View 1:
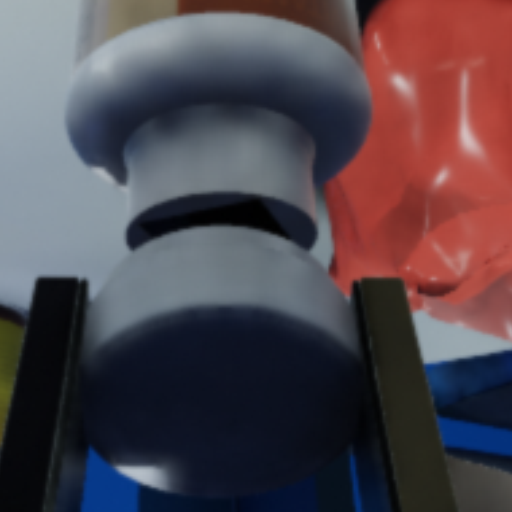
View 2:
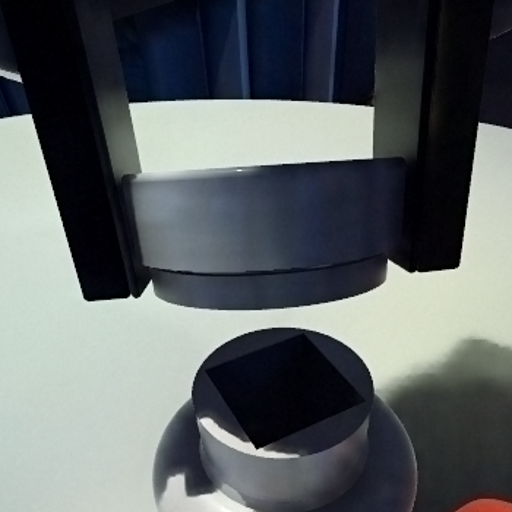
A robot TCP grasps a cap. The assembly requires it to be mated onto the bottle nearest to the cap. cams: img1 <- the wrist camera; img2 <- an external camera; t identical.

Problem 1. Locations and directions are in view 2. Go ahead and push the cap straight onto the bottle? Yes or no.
No. Tilt the cap's back end 20.8° closer to the camera, pivoting on its leading end. Shift the cap 1.5 mm right and 7.5 mm closer to the camera. Then guide it straight on.
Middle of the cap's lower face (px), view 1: (218, 317)
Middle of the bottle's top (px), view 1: (221, 238)
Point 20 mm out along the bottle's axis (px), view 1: (224, 360)
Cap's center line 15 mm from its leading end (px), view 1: (221, 405)
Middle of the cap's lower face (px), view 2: (270, 278)
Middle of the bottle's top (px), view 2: (282, 384)
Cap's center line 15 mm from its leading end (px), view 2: (263, 170)
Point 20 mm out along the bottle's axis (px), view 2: (280, 285)
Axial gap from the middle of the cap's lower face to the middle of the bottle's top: 16.3 mm
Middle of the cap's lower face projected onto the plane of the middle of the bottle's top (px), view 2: (273, 356)
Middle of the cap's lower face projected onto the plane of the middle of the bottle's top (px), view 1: (216, 217)

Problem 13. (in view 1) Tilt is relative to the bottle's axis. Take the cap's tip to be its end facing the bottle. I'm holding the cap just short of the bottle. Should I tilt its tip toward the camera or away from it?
Toward the camera.

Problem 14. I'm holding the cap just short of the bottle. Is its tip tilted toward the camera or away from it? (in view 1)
Away from the camera.

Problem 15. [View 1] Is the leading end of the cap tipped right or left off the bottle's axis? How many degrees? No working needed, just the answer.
Left, 0.4°
